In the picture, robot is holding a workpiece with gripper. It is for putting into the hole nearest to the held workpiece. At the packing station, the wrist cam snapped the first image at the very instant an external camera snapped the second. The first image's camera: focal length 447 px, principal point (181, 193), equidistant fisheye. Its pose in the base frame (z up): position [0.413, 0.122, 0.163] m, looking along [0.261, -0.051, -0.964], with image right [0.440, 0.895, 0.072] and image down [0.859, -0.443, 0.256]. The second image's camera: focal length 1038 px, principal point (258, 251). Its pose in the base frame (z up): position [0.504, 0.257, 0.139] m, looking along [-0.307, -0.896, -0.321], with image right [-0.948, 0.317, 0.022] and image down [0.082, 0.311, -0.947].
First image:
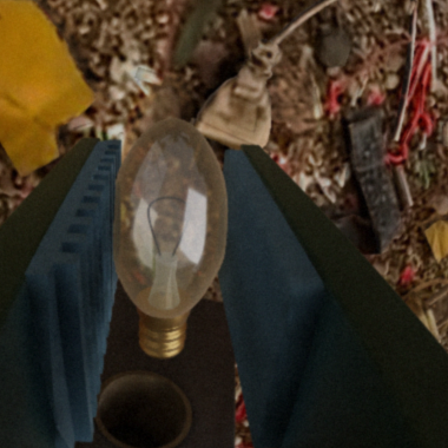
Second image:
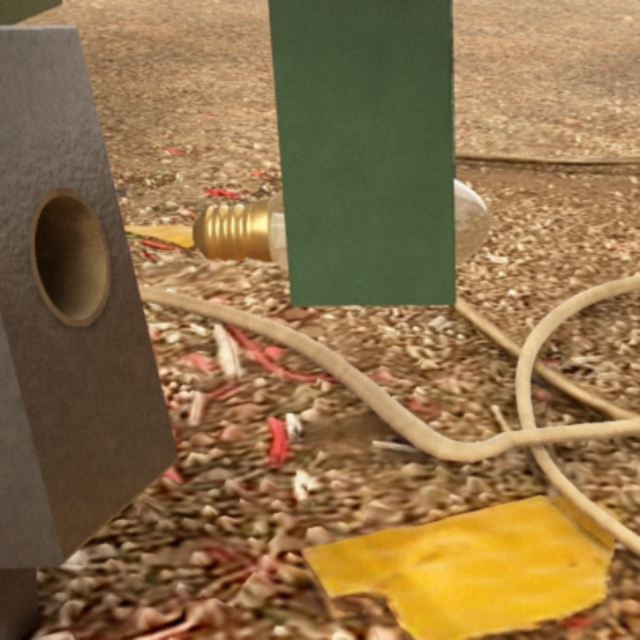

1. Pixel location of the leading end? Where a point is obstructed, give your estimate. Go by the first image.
(161, 352)
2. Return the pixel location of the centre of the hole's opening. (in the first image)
(143, 409)
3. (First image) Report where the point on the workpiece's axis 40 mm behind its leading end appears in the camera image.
(172, 166)
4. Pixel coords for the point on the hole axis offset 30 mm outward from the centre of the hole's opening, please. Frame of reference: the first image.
(167, 333)
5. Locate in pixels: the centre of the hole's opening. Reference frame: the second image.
(72, 257)
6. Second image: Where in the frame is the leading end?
(194, 234)
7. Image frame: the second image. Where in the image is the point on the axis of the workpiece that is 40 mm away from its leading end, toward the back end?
(440, 223)
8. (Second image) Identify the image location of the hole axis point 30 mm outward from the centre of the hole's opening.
(227, 230)
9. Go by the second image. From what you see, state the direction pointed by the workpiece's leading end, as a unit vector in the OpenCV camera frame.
[-0.98, 0.04, 0.22]
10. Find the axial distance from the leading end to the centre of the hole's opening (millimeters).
24.0 mm
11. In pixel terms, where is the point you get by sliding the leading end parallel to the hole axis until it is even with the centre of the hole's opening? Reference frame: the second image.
(72, 255)
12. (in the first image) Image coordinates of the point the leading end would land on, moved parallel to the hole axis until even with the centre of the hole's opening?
(142, 410)
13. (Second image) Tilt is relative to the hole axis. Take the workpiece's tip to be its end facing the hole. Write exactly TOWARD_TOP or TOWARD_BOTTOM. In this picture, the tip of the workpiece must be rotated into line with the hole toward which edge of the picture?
TOWARD_BOTTOM
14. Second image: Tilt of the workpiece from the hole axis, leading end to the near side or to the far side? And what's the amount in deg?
Near side, 10°
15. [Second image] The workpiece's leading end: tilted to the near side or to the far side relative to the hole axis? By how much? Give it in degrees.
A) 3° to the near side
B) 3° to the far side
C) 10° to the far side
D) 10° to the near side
D
